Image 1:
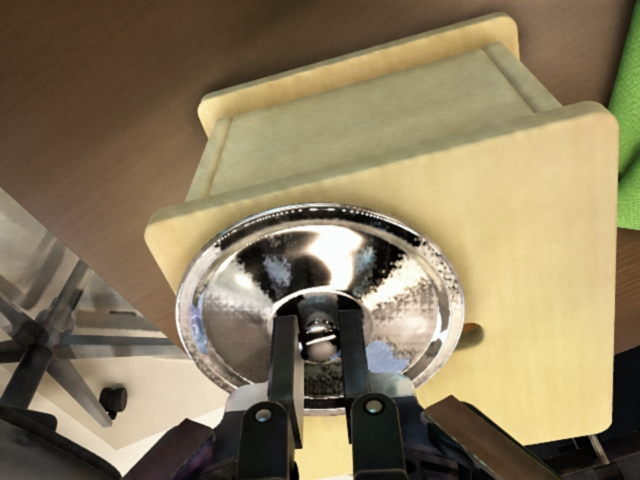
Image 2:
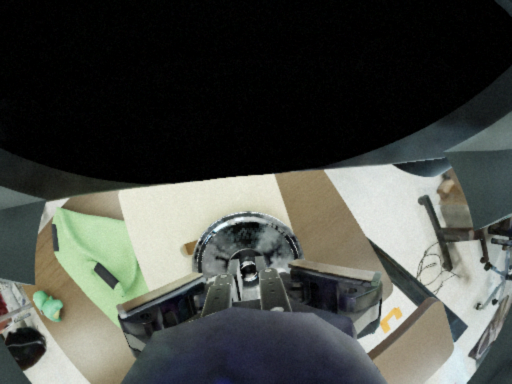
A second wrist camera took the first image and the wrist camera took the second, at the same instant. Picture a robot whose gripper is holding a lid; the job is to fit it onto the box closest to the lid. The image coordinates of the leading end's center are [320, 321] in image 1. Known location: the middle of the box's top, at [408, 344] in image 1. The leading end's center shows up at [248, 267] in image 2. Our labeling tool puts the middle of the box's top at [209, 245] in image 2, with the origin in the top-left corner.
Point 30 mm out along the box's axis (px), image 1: [420, 411]
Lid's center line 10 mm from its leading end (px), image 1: [320, 342]
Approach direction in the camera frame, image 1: [0.00, -0.57, 0.82]
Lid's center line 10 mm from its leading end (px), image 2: [248, 270]
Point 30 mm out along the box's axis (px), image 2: [203, 253]
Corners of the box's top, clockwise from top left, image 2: [115, 190], [262, 138], [312, 293], [168, 334]
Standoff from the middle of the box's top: 7.5 mm
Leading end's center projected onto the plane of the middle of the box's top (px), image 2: [248, 265]
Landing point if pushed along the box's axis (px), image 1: [320, 306]

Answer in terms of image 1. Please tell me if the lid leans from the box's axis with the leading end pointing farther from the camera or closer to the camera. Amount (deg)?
1 deg closer

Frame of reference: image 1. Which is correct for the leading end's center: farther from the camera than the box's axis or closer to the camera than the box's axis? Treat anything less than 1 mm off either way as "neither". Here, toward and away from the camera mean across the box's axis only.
Closer

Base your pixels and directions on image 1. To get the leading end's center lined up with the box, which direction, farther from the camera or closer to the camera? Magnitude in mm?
22.5 mm farther
